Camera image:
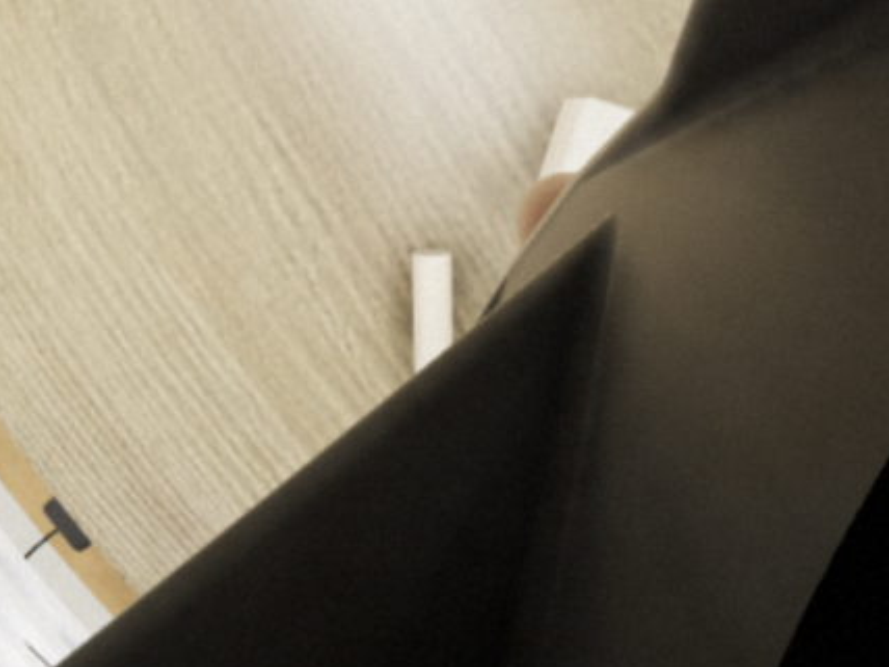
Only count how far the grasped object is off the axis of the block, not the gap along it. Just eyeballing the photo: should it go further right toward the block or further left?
It should go further right.
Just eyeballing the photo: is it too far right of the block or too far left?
It's too far left.
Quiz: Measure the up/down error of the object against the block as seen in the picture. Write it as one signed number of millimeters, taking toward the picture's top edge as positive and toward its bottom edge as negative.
-3.6 mm
